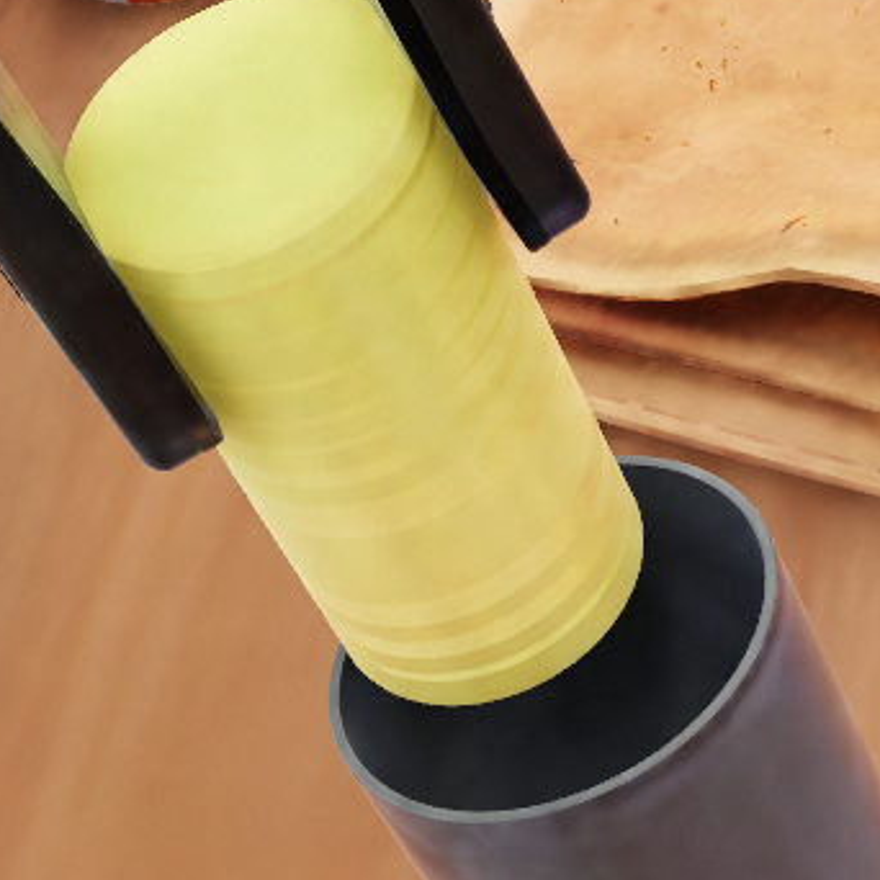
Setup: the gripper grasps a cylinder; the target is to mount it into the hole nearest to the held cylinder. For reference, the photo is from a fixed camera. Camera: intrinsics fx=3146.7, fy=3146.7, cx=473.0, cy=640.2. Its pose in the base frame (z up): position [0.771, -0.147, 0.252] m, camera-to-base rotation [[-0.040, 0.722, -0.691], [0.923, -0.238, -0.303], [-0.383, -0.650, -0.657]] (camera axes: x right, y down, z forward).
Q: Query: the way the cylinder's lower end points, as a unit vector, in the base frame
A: [-0.13, -0.06, -0.99]

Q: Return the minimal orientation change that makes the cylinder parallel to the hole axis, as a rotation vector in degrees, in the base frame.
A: [3, -7, 0]

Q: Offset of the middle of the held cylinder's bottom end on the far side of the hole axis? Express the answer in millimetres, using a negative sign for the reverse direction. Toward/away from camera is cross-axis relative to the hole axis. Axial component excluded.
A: 6

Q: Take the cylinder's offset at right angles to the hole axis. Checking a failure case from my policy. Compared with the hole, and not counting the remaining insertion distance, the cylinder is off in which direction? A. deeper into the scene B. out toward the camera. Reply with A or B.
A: A

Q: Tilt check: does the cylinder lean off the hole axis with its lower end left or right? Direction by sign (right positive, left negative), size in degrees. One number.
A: 0

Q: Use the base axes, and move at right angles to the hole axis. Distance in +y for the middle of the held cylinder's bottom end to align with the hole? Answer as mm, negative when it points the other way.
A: 4

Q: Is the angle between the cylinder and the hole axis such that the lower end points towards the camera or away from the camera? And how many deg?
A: 8 degrees away

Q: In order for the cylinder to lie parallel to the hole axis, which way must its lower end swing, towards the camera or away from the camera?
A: towards
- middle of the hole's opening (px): (547, 630)
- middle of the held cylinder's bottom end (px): (489, 571)
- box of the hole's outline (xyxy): [338, 466, 763, 811]
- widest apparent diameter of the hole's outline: 456 px
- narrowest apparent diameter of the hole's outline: 303 px
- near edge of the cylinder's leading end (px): (550, 680)
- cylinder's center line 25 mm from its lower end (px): (392, 401)
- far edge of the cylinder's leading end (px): (431, 470)
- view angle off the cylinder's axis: 42 degrees
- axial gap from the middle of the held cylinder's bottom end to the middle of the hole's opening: 5 mm
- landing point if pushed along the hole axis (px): (509, 606)
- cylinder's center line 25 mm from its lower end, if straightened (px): (378, 378)
